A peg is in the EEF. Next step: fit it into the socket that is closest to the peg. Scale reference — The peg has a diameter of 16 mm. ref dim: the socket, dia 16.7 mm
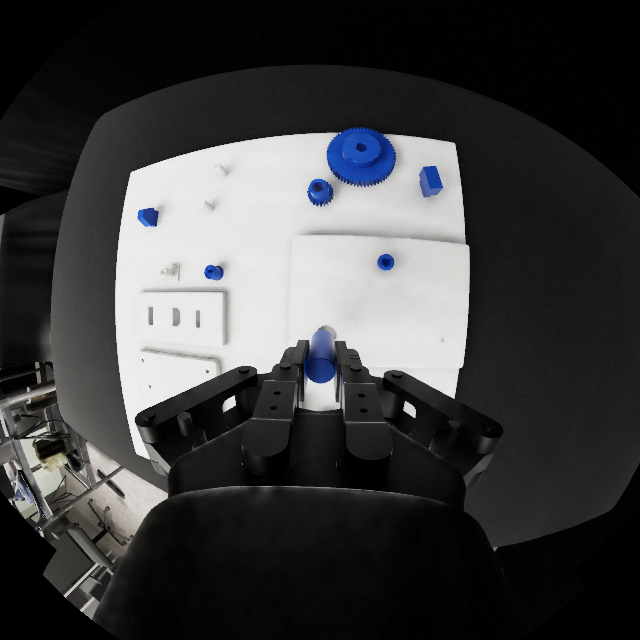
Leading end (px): (322, 340)
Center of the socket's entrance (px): (326, 335)
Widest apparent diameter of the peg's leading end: 22 px
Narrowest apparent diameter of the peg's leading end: 21 px
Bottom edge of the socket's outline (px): (326, 345)
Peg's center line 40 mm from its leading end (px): (320, 364)
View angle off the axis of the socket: 9.7 degrees
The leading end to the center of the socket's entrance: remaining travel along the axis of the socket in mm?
Hard to tell from nearly end-on: probably 13 to 35 mm. A look from the side would help.
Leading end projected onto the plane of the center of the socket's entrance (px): (325, 335)
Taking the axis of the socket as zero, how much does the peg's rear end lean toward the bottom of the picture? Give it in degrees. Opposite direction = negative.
+11.3
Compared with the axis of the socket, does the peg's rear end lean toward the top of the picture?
No
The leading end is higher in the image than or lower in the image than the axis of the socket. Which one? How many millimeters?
Lower, 0.2 mm
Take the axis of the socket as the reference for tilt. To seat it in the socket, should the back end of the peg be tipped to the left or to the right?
left
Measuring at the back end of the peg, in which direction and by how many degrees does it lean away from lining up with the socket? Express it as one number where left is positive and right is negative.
-5.0°
